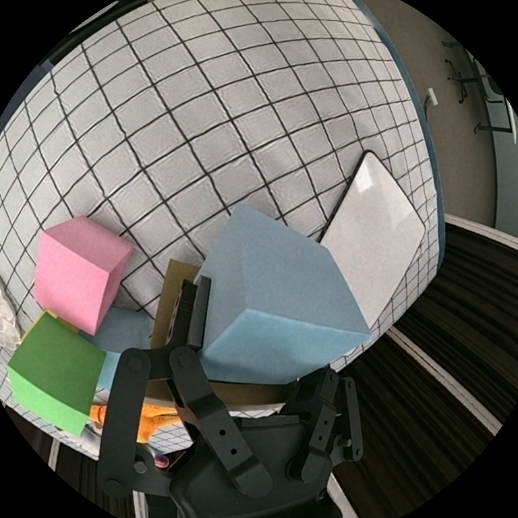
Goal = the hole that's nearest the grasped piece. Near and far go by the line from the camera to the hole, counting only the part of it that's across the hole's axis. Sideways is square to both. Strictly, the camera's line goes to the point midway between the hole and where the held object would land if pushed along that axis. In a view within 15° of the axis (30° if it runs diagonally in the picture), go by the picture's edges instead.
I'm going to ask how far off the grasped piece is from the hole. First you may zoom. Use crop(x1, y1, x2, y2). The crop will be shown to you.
crop(120, 240, 320, 440)
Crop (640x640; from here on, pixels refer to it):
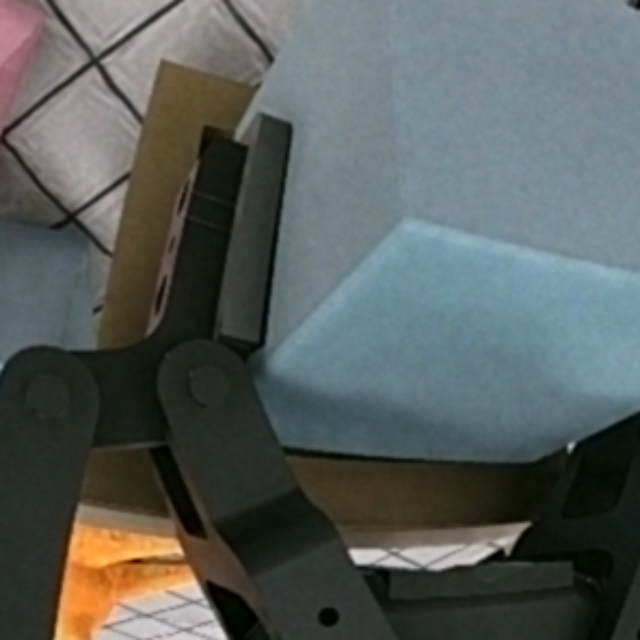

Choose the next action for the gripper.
Swing the grasped piece's tail end 4 degrees closer to the camera, pivoting on its leading end. Shift the grasped piece 4.6 mm left. Then guide it straight in.

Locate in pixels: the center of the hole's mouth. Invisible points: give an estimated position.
[351, 294]

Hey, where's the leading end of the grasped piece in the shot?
[374, 301]

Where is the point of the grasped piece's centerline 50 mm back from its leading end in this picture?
[512, 164]

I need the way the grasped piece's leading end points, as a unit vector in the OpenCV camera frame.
[-0.52, 0.68, 0.51]

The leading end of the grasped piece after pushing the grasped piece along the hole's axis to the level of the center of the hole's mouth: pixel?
[364, 311]

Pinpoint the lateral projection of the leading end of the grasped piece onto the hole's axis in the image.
[360, 284]
